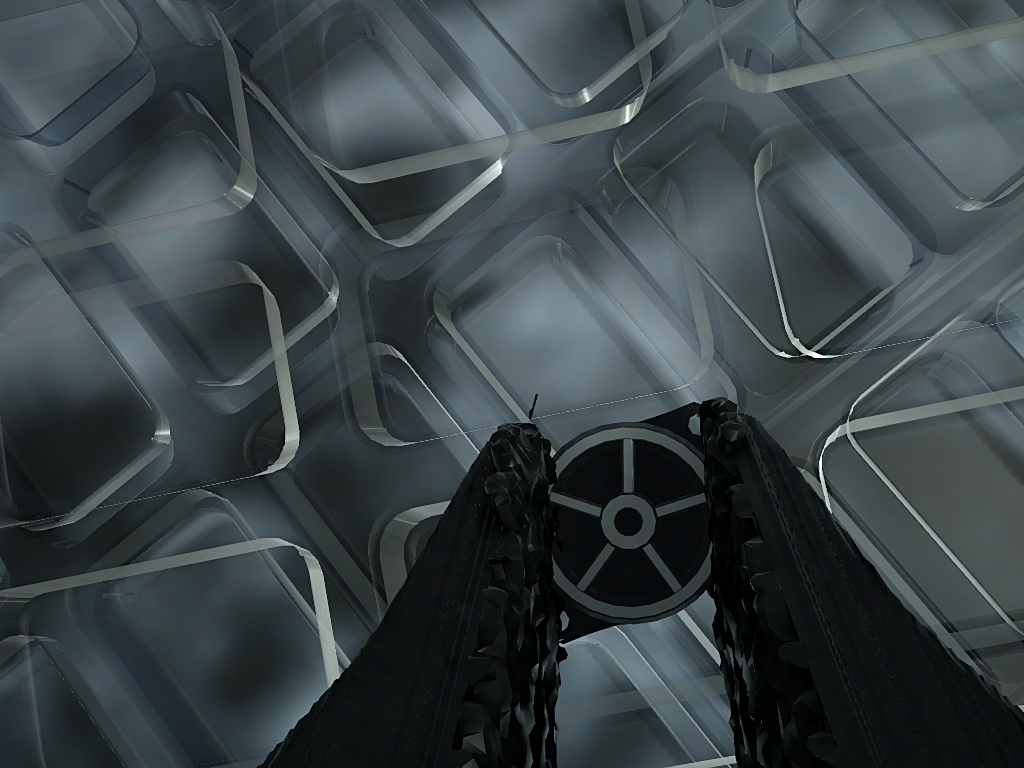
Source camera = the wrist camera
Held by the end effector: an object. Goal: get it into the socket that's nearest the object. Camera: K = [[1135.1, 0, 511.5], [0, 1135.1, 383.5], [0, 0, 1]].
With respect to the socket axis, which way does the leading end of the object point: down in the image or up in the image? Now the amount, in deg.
0 degrees

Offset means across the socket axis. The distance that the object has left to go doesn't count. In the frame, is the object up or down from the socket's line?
It's up from the line in the frame.

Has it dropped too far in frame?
No

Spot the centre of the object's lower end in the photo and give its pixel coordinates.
(629, 522)

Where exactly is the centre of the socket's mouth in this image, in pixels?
(574, 597)

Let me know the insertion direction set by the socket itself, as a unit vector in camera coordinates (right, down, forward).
[0.12, 0.12, 0.99]

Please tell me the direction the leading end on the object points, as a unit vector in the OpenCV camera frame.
[0.12, 0.13, 0.98]

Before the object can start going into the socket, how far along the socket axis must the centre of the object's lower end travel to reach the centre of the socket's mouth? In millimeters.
Hard to tell when looking along the axis: about 5 to 19 mm. A look from the side would help.

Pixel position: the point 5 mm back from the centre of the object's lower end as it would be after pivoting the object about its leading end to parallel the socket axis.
(628, 522)

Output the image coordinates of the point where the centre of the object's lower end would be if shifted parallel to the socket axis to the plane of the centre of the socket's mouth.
(631, 522)

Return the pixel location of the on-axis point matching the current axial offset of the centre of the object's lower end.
(565, 605)
